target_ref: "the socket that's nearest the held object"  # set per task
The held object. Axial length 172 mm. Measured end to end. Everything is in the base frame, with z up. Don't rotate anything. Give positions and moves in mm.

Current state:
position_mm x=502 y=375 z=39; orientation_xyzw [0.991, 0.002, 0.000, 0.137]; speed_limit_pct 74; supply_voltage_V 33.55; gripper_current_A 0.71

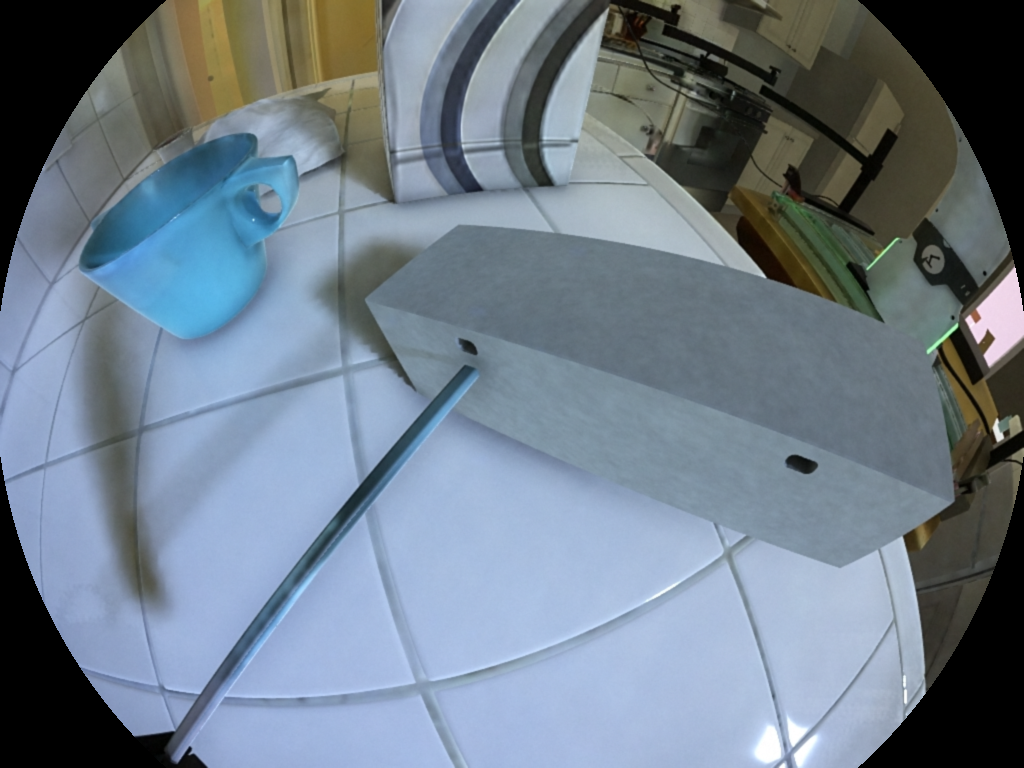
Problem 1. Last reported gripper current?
0.71 A

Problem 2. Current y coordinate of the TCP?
375
